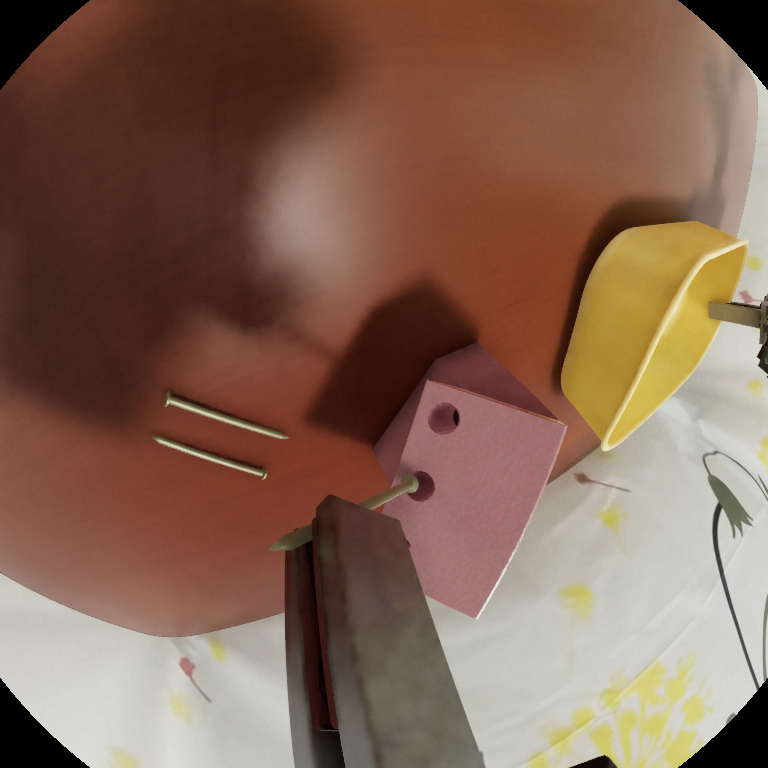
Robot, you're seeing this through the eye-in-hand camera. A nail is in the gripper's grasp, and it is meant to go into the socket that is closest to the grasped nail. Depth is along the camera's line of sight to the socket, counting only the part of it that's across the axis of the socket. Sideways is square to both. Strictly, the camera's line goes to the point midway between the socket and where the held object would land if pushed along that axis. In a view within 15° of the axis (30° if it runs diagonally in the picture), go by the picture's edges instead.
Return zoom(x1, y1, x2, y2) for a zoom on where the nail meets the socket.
zoom(360, 430, 460, 530)
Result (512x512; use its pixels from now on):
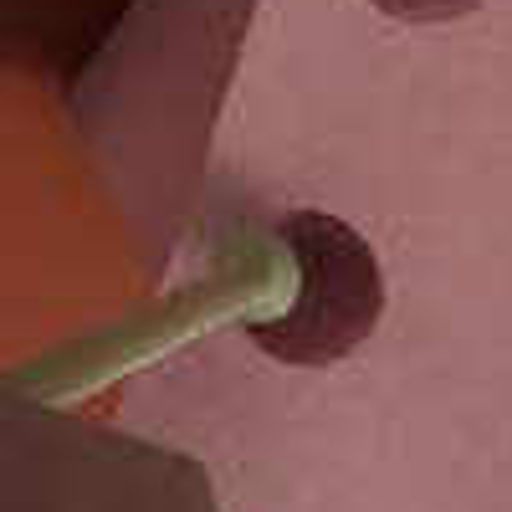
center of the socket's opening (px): [304, 288]
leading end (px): [257, 273]
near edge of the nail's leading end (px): [296, 252]
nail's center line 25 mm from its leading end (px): [55, 377]
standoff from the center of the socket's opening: 0.8 mm
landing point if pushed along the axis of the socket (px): [262, 270]
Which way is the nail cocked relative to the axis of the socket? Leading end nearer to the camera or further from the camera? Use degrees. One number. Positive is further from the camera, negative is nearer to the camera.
-1
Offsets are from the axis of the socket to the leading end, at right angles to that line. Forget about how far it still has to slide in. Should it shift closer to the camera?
Yes
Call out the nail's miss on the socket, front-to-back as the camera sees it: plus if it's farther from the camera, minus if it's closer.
+2.0 mm
